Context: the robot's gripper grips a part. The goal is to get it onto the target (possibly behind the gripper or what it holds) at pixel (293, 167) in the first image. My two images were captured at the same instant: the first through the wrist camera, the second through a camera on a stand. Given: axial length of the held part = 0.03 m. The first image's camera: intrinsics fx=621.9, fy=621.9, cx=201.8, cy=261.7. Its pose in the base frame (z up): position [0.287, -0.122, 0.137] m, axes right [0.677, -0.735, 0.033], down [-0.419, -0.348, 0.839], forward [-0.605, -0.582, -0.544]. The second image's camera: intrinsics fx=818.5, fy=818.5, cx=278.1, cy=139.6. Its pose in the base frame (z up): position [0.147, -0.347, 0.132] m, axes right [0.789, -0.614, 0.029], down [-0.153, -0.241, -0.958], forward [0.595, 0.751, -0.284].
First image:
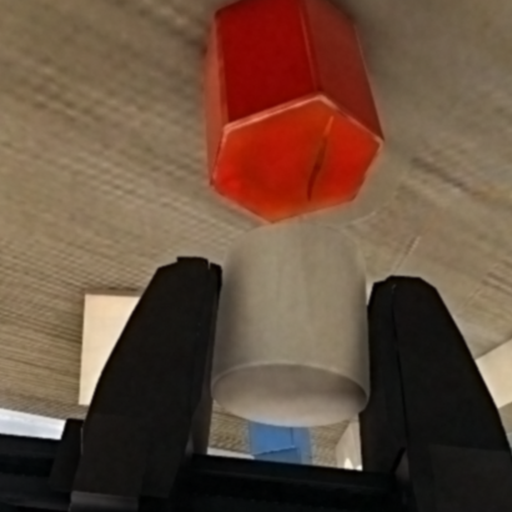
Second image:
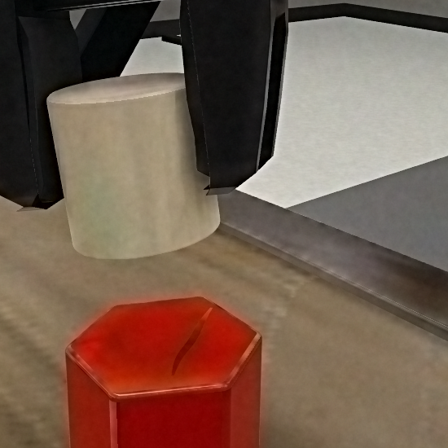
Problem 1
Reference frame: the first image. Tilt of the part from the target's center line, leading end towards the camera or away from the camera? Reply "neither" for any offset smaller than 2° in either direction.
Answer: Away
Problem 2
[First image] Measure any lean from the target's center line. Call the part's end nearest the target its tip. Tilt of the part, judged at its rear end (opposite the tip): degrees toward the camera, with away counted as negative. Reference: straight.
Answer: 3°
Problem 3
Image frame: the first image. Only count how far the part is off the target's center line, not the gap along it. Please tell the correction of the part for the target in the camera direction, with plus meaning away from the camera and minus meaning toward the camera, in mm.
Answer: -1.5 mm
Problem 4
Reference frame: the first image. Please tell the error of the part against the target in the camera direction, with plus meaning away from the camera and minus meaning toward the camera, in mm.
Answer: +1.5 mm
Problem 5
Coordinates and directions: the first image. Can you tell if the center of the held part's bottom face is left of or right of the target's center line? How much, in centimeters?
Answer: Left, 0.29 cm
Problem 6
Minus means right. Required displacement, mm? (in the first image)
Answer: -2.9 mm
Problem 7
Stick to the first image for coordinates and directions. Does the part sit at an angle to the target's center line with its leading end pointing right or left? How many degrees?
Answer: Right, 8°
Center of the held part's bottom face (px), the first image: (293, 264)
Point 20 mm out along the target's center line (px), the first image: (303, 239)
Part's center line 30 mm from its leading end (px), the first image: (287, 398)
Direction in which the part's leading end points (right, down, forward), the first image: [0.12, -0.82, 0.56]
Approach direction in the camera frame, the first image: [-0.03, -0.84, 0.54]
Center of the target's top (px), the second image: (164, 339)
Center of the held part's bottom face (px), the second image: (147, 232)
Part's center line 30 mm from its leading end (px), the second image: (124, 85)
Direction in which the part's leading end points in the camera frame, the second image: [0.11, 0.97, 0.23]
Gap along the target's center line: 2.50 cm
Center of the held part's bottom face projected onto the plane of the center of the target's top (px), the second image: (149, 343)
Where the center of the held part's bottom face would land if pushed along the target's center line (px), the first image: (281, 174)
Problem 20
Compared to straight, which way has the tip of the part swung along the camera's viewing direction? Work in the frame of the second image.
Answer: Toward the camera
